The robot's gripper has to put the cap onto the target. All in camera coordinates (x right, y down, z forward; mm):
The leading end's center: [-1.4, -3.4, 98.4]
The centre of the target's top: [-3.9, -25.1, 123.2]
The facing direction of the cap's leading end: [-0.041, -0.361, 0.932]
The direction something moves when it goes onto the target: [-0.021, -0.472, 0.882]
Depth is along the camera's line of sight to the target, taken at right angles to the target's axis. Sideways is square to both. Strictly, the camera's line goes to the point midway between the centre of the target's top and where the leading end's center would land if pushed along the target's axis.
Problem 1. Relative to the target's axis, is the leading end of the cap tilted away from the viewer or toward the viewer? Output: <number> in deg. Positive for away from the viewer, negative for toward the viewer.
7

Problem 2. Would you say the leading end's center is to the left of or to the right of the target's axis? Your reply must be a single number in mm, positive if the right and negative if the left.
2

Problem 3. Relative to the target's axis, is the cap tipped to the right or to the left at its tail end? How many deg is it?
1° right

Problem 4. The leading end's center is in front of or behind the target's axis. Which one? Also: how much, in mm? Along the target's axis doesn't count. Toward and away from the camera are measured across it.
7 mm behind
